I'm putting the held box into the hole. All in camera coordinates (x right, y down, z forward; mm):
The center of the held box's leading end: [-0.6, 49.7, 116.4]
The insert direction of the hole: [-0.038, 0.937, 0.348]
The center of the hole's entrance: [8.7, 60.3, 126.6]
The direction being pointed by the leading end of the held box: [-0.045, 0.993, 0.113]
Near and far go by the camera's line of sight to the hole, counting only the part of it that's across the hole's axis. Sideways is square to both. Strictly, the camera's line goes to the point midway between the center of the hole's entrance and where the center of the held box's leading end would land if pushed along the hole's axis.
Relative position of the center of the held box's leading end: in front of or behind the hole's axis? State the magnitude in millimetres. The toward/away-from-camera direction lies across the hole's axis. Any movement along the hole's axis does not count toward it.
in front, 6.6 mm
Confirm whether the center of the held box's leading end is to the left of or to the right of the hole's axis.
left
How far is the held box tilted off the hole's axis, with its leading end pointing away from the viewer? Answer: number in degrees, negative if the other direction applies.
-14
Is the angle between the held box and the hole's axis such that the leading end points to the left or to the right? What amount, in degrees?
right, 1°
